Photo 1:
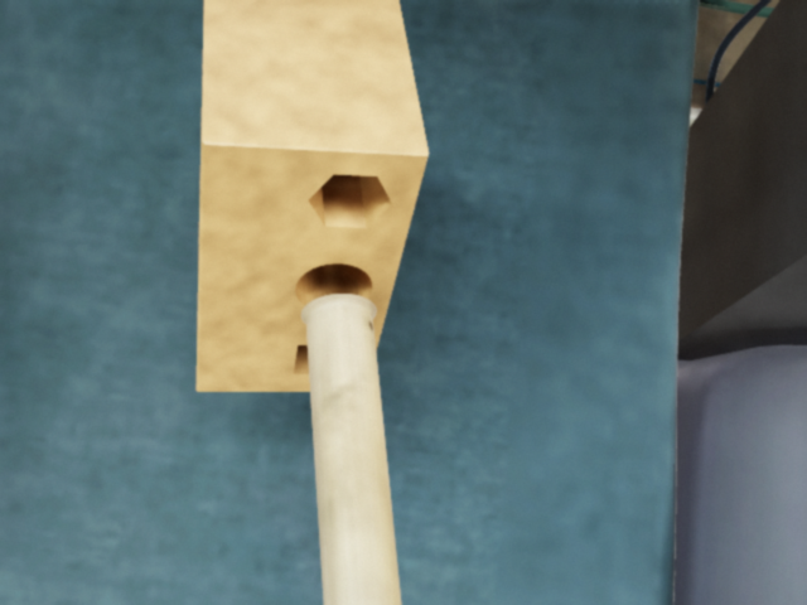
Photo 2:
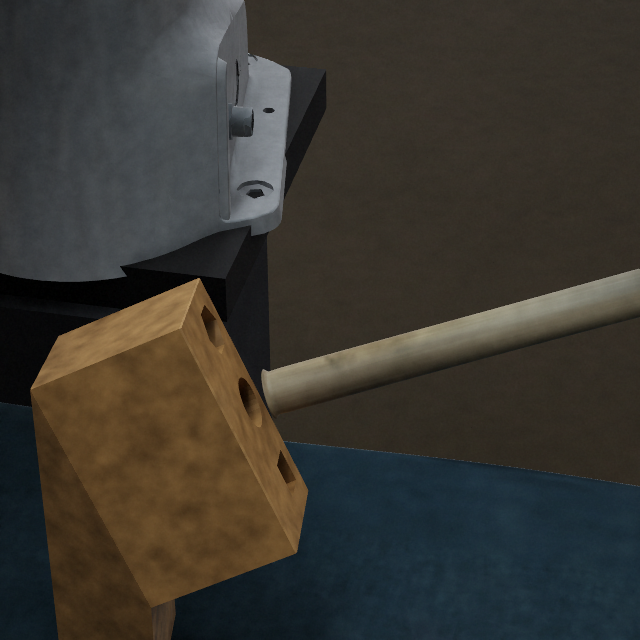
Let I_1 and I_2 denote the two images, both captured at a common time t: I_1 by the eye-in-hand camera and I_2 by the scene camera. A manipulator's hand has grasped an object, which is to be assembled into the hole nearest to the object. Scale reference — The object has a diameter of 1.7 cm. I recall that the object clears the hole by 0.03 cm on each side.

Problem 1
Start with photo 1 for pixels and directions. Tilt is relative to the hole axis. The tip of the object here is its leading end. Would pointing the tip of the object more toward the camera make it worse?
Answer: Yes
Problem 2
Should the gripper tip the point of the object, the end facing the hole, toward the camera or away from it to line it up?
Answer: Away from it
